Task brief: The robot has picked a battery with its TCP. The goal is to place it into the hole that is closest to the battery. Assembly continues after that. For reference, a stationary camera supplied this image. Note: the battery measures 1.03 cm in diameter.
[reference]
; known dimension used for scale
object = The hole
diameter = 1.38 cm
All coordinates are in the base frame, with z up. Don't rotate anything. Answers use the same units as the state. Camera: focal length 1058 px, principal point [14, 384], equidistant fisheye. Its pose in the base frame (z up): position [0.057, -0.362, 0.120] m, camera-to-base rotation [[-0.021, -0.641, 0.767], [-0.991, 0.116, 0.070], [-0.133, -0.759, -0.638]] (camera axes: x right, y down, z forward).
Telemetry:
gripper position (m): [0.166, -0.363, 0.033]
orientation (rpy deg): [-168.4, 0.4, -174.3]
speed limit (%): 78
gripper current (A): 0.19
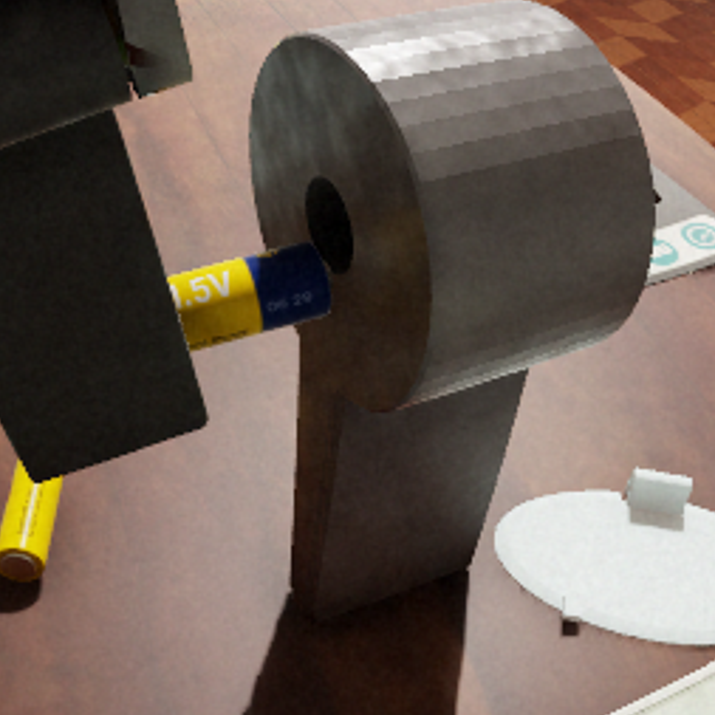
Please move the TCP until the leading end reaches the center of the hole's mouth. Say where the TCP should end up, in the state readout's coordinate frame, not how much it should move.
[0.172, -0.364, 0.037]
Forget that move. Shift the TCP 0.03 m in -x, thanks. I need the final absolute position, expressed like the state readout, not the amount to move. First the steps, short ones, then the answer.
Now at [0.166, -0.363, 0.033]
Move by [-0.030, 0.000, 0.000]
x: 0.166 - 0.030 = 0.136
y: -0.363 + 0.000 = -0.363
z: 0.033 + 0.000 = 0.033
Final answer: [0.136, -0.363, 0.033]
